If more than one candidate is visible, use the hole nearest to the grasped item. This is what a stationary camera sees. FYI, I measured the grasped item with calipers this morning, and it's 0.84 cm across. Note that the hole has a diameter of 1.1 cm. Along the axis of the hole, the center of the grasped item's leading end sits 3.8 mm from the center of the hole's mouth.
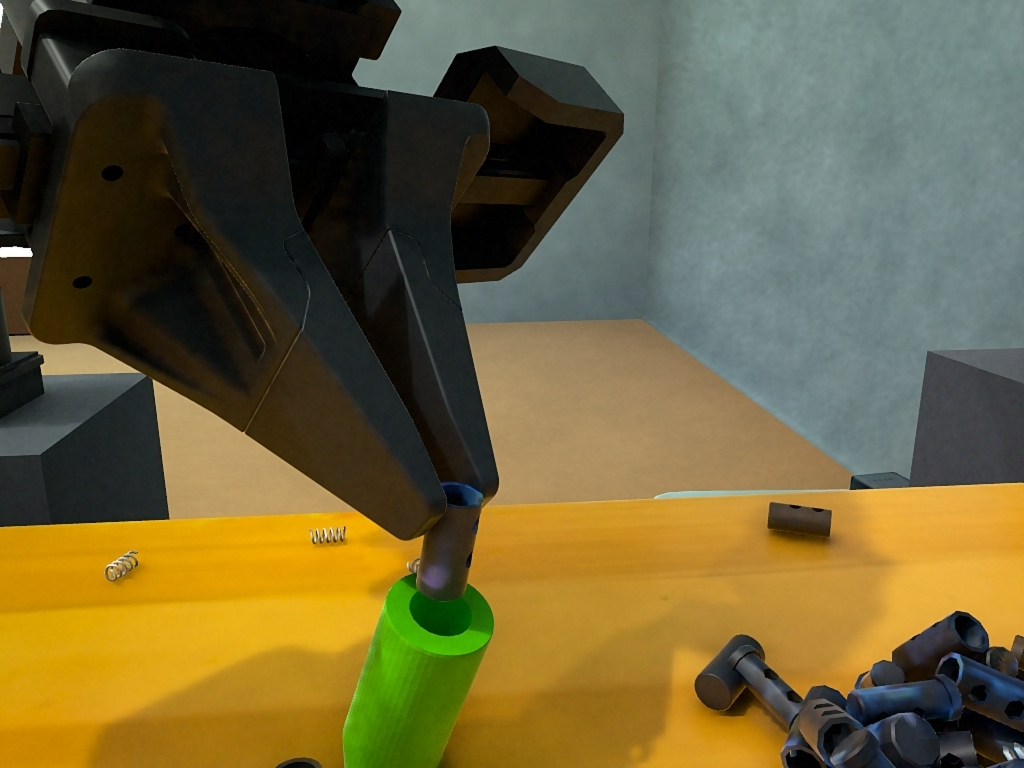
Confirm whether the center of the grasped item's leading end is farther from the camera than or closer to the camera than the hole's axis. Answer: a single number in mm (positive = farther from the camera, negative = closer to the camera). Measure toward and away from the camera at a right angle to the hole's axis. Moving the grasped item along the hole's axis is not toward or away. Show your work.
Leading end at (440, 587), hole at (441, 611)
Gap along the axis ≈ 3.8 mm
Pushed straight in, it lands at (434, 603)
Its miss has a component of 4.8 px farther from the camera
Scale that way ≈ 4.15 px/mm
Offset = 4.8 / 4.15 = 1.2 mm
So: +1.2
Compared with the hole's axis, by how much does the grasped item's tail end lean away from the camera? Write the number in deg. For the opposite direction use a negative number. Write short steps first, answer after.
If it were straight, the grasped item would be seen about 49° from end-on
It's seen about 54° from end-on
Its tail end leans 54 - 49 = 5° farther from the camera, so its leading end points closer to the camera
So: +5
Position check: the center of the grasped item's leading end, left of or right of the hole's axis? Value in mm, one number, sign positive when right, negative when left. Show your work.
Leading end at (440, 587), hole at (441, 611)
Gap along the axis ≈ 3.8 mm
Pushed straight in, it lands at (434, 603)
Its miss has a component of 8.5 px left
Scale that way ≈ 5.87 px/mm
Offset = 8.5 / 5.87 = 1.4 mm
So: -1.4
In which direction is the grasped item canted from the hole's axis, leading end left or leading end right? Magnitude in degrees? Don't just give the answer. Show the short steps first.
Leading end at (440, 587)
10 mm back along its center line: (449, 537)
If it were straight, that would be at (457, 542)
The difference has a component of 8.5 px left
At about 6.1 px/mm, that's 8.5 / 6.1 = 1.4 mm
Its tail end leans asin(1.4 / 10) = 8° that way, so its leading end points right
So: 8° right
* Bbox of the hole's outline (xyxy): [409, 587, 472, 636]
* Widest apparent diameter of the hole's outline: 65 px
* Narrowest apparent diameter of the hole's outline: 46 px
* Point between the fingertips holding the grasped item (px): (455, 517)
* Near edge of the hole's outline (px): (432, 633)
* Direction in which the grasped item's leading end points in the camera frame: [-0.18, 0.92, 0.36]
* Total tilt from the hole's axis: 9°
